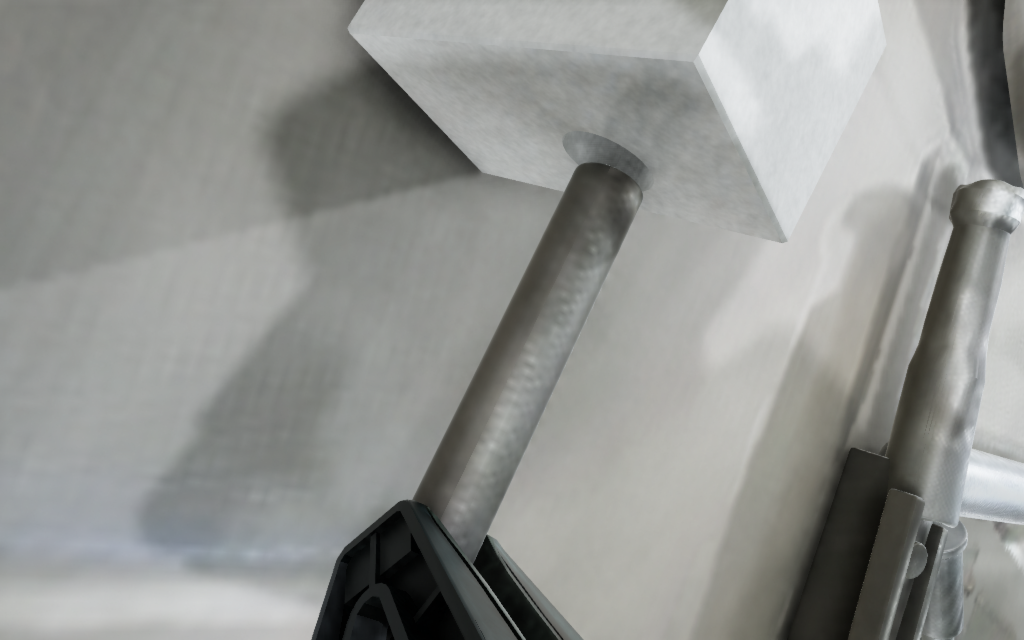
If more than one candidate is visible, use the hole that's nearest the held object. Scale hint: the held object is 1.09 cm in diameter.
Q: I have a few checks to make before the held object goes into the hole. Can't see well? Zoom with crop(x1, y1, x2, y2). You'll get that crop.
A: crop(400, 100, 810, 510)
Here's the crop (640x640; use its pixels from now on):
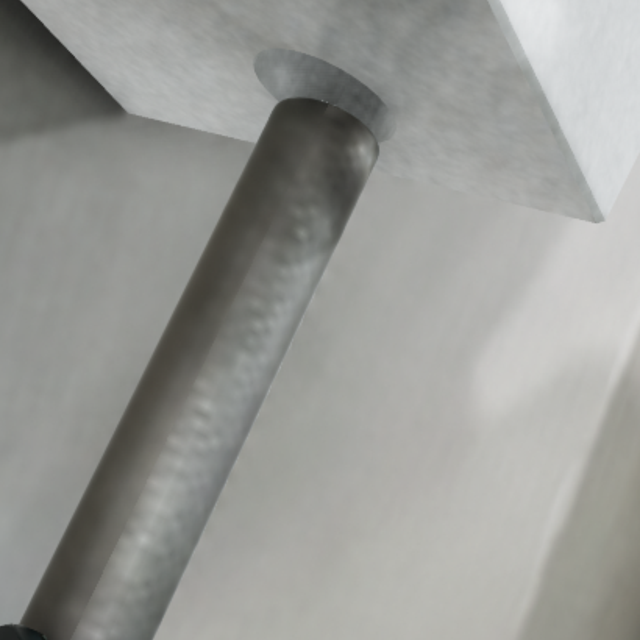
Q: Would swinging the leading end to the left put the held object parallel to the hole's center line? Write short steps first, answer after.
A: Leading end at [328, 126]
30 mm back along its center line: [193, 409]
If it were straight, that would be at [176, 403]
The difference has a component of 17.4 px to the right
At about 11.15 px/mm, that's 17.4 / 11.15 = 1.6 mm
Its rear end leans asin(1.6 / 30) = 3° that way, so its leading end points to the left
Answer: no
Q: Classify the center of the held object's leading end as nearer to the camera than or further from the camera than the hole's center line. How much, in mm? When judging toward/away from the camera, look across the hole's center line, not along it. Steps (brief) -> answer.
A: Leading end at [328, 126], hole at [323, 97]
Gap along the axis ≈ 3.1 mm
Pushed straight in, it lands at [343, 99]
Its miss has a component of 8.1 px nearer to the camera
Scale that way ≈ 4.12 px/mm
Offset = 8.1 / 4.12 = 2.0 mm
Answer: nearer, 2.0 mm
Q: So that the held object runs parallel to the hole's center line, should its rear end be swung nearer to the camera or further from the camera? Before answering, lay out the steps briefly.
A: If it were straight, the held object would be seen about 69° from end-on
It's seen about 65° from end-on
Its rear end leans 69 - 65 = 4° nearer to the camera, so its leading end points further from the camera
Answer: further
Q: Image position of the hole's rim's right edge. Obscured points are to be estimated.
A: [393, 135]
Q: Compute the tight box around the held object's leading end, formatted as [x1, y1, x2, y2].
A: [276, 92, 382, 158]
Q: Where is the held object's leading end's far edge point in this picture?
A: [317, 147]
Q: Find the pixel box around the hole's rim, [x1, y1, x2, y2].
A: [253, 48, 396, 142]
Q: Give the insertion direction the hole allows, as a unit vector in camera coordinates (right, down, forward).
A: [0.48, -0.86, 0.16]
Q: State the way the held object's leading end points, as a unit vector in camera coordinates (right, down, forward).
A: [0.43, -0.88, 0.22]
